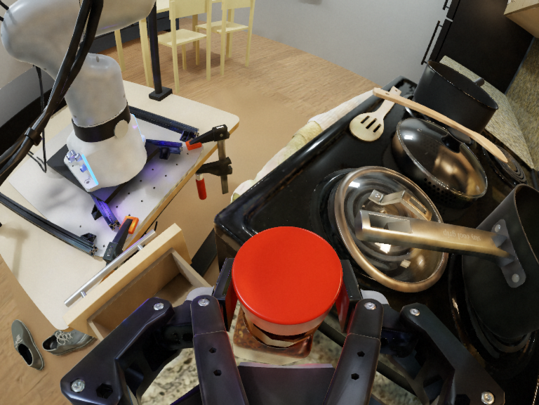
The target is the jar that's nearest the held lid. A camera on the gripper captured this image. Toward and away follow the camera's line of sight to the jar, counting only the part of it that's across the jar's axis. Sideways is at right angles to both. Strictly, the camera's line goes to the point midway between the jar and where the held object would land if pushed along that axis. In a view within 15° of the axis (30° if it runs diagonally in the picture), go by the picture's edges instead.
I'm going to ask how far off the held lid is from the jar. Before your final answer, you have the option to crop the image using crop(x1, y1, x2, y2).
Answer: crop(210, 225, 390, 405)
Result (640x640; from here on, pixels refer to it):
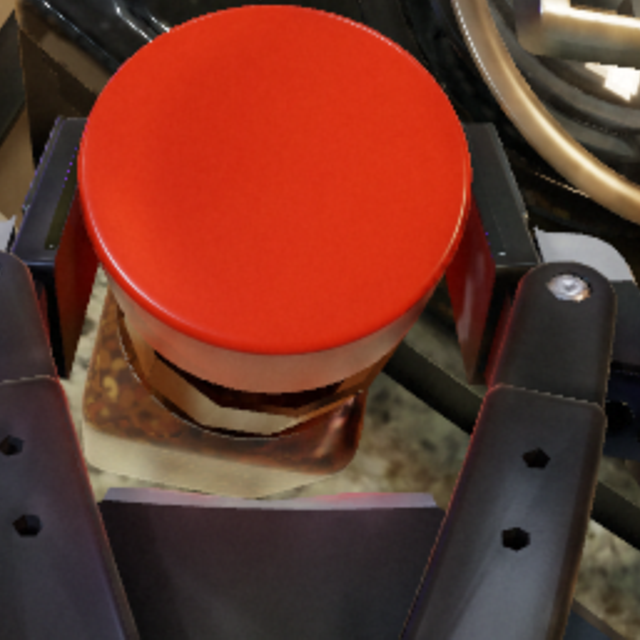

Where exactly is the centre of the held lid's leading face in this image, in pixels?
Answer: [271, 234]

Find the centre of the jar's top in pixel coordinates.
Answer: [276, 274]

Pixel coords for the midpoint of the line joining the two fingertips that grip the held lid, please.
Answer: [274, 164]

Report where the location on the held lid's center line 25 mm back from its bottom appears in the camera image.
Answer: [274, 173]

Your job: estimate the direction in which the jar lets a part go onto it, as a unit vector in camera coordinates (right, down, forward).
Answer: [-0.12, 0.61, 0.78]

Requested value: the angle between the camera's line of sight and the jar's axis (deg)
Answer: 19°

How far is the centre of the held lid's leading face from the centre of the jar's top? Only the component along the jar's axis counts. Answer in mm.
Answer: 6 mm

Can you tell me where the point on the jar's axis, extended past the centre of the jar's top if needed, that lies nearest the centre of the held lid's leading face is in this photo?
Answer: [284, 263]

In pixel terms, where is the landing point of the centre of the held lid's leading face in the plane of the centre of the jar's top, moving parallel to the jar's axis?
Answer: [264, 246]

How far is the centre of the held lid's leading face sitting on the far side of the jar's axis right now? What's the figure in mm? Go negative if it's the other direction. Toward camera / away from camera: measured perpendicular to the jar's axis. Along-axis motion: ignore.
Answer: 3

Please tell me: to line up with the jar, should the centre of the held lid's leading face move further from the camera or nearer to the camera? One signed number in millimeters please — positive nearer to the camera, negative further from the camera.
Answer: 3

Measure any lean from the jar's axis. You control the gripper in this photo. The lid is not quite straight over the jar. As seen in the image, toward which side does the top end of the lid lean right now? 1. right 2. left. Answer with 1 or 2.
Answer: 2

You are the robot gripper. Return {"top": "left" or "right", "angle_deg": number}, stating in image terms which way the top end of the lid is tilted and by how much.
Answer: {"top": "left", "angle_deg": 8}
